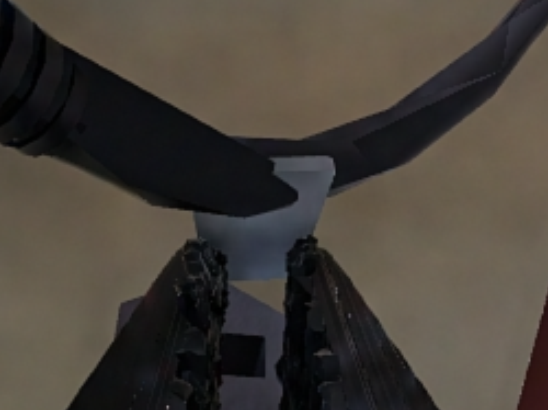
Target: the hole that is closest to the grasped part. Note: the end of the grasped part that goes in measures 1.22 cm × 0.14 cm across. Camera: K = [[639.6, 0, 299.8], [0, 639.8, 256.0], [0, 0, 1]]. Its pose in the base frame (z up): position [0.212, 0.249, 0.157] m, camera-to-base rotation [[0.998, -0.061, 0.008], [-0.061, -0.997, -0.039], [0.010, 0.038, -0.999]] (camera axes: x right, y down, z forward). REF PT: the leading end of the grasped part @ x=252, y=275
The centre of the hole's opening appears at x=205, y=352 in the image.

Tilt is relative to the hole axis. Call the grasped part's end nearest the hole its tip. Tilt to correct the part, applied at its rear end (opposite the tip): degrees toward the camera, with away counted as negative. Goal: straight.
-22.6°
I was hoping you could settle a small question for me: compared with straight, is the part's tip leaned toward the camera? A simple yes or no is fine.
No
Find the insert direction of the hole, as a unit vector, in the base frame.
[-0.24, -0.66, -0.71]
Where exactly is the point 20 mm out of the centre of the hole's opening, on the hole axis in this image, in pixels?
x=220, y=266
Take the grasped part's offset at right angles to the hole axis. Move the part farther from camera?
No
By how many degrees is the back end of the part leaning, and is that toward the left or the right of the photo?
3.2°, toward the left.
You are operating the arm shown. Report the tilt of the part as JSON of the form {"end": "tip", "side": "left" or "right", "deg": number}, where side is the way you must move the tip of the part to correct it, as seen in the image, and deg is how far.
{"end": "tip", "side": "left", "deg": 3.2}
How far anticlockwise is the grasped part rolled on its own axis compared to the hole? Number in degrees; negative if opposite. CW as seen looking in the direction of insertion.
6.1
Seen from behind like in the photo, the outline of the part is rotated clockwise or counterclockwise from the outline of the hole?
counterclockwise
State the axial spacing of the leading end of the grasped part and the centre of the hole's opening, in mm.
19
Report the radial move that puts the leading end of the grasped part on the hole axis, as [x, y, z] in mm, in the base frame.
[-4.0, 0.5, 0.9]
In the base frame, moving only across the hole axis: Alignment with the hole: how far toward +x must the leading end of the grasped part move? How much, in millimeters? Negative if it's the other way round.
-4
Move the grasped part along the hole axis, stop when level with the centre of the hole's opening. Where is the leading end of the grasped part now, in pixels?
x=233, y=352
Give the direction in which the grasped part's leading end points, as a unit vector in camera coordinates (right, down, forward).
[-0.10, 0.32, 0.94]
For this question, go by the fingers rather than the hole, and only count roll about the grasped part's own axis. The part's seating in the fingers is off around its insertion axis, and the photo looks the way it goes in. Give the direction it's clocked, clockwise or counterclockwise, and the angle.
counterclockwise, 5.0°
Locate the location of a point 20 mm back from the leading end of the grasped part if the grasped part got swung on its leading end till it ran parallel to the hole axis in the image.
x=280, y=157
